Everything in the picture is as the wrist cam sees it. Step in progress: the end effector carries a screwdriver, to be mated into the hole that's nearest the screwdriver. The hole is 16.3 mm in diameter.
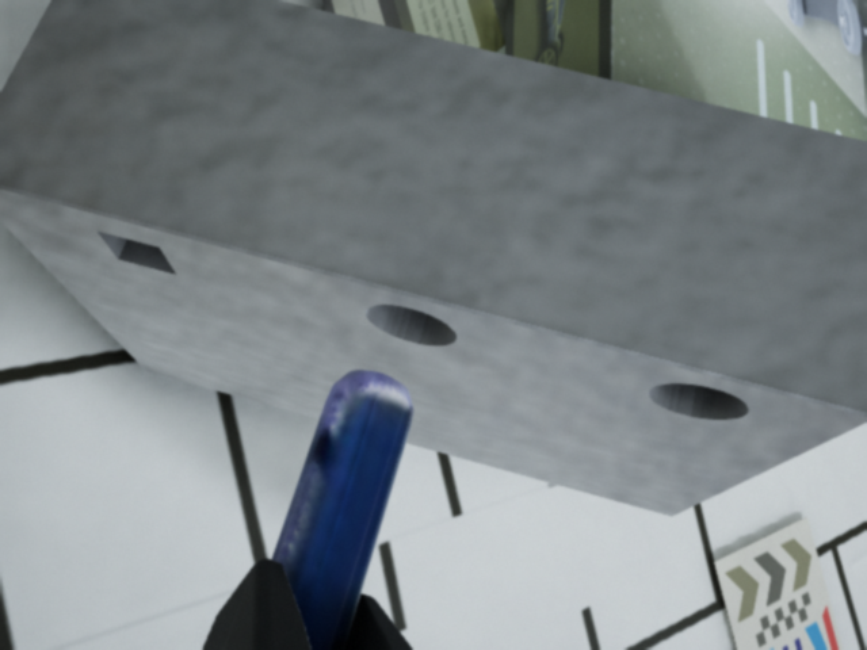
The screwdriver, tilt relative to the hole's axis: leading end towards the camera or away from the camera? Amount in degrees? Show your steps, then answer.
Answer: If it were straight, the screwdriver would be seen about 74° from end-on
It's seen about 70° from end-on
Its tail end leans 74 - 70 = 4° towards the camera, so its leading end points away from the camera
=> away, 4°

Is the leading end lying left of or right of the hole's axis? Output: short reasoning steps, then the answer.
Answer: Leading end at [379, 378], hole at [410, 326]
Gap along the axis ≈ 10.5 mm
Pushed straight in, it lands at [397, 322]
Its miss has a component of 14.3 px left
Scale that way ≈ 5.83 px/mm
Offset = 14.3 / 5.83 = 2.5 mm
=> left
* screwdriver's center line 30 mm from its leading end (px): [323, 554]
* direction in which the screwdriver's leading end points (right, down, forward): [0.26, -0.87, 0.42]
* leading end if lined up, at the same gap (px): [393, 382]
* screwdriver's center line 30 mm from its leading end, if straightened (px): [324, 556]
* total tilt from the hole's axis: 4°
